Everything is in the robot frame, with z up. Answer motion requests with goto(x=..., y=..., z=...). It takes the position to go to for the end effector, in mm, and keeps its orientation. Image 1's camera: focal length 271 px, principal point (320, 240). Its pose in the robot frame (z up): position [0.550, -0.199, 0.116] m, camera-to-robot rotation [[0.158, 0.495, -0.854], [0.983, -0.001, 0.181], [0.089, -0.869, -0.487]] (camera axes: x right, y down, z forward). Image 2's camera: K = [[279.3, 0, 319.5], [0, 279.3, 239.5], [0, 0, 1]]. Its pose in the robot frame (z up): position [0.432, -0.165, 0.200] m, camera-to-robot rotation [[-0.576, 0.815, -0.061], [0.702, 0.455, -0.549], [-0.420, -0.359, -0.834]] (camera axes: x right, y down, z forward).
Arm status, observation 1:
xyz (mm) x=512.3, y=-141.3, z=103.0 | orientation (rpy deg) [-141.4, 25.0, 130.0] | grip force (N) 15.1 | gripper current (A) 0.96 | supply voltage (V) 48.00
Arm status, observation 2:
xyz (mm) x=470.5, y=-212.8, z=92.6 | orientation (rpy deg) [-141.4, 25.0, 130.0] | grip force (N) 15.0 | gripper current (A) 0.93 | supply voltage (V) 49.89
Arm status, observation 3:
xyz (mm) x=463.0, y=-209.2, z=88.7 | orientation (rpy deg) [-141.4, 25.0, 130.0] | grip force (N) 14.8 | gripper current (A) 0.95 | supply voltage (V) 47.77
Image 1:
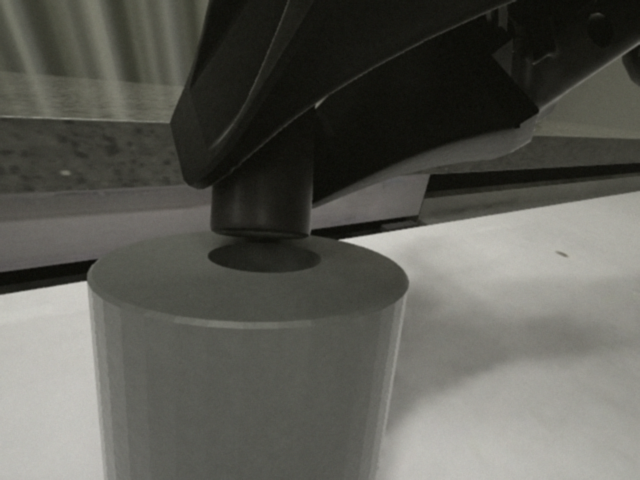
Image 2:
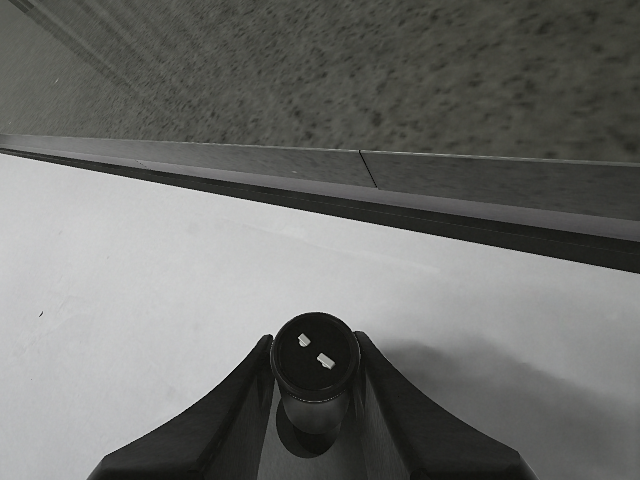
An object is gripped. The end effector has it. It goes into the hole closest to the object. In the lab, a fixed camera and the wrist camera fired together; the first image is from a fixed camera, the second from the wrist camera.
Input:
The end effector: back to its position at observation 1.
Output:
goto(x=512.3, y=-141.3, z=103.0)

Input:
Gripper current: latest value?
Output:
0.95 A

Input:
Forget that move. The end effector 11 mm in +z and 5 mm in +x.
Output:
goto(x=468.0, y=-209.2, z=99.7)
